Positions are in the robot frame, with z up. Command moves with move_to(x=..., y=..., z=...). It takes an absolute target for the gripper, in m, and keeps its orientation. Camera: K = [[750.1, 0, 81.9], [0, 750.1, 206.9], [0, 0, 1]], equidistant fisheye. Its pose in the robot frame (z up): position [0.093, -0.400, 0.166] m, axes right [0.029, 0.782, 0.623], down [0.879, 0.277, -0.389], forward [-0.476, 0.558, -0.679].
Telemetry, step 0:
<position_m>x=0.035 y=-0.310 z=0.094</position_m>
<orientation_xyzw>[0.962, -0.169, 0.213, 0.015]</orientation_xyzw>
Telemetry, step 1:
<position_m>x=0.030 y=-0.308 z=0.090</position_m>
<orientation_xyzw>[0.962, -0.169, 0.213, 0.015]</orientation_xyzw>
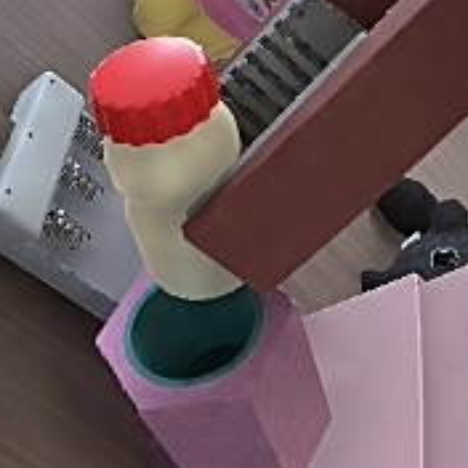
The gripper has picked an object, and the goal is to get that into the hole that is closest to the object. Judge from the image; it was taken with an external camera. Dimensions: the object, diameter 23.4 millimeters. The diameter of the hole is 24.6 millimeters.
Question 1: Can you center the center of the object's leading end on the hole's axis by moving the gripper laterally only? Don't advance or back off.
move_to(x=0.042, y=-0.313, z=0.088)
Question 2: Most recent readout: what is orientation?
[0.962, -0.169, 0.213, 0.015]
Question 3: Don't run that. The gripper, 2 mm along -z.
move_to(x=0.030, y=-0.308, z=0.088)
